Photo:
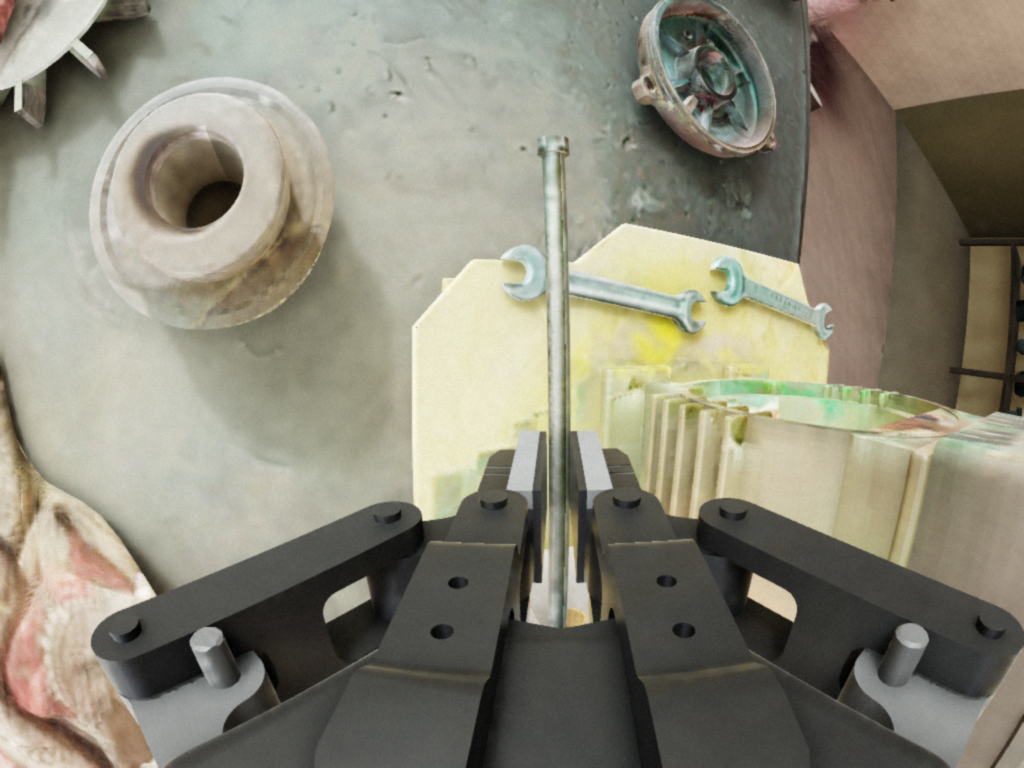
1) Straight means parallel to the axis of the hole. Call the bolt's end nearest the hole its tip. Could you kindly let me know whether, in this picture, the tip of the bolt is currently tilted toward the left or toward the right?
The tip is tilted toward the right.
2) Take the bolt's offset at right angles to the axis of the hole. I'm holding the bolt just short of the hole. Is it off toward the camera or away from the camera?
It's off toward the camera.
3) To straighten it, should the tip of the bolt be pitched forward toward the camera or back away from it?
The tip should be pitched forward toward the camera.
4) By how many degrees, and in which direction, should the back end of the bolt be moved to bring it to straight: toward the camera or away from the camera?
3°, away from the camera
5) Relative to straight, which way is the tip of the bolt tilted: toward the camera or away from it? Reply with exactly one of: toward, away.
away
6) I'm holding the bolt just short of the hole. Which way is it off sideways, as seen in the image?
Left.
